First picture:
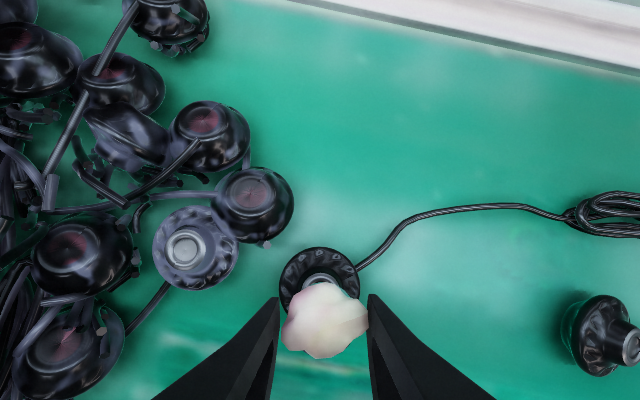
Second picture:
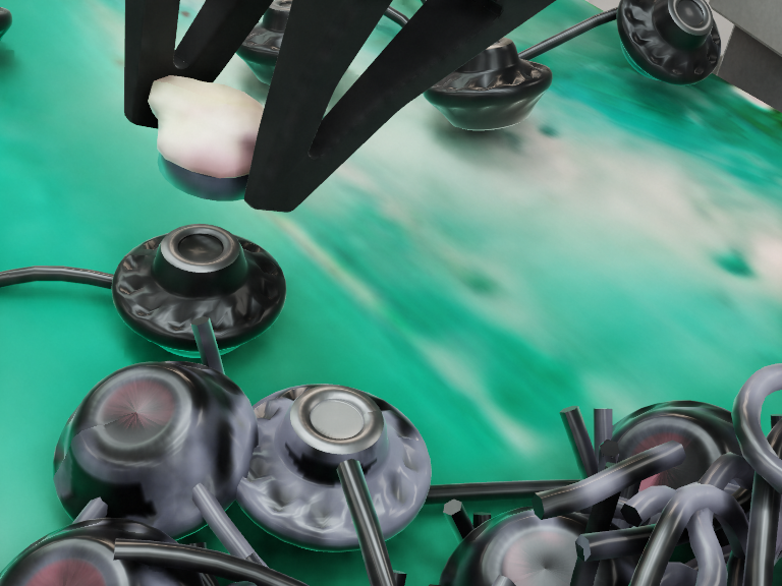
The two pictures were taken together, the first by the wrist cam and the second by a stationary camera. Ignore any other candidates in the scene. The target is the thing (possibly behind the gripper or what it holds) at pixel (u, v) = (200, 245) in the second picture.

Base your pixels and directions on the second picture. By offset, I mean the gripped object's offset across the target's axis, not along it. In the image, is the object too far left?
No
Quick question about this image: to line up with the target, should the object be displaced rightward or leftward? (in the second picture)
It should be displaced leftward.
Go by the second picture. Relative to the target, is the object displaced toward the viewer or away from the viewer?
Away from the viewer
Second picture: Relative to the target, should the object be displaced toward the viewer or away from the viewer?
Toward the viewer
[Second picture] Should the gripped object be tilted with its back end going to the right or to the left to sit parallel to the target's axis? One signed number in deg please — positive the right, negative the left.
-6
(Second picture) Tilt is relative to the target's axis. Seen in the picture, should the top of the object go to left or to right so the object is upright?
left
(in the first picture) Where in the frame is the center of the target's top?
(320, 293)
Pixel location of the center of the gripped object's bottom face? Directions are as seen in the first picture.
(323, 314)
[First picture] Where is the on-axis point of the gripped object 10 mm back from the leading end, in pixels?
(322, 324)
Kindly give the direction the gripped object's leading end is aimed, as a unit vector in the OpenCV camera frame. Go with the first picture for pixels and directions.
[0.03, 0.04, 1.00]
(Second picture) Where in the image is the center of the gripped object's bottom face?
(215, 167)
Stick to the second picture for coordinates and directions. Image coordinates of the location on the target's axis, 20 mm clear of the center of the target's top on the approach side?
(201, 173)
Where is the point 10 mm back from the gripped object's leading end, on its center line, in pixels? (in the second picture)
(220, 128)
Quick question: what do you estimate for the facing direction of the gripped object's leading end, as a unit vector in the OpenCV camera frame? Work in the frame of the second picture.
[-0.22, 0.75, 0.63]
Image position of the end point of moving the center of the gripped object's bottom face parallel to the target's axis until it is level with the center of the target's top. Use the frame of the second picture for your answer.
(213, 238)
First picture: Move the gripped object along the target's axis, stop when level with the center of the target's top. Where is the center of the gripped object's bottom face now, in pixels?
(320, 302)
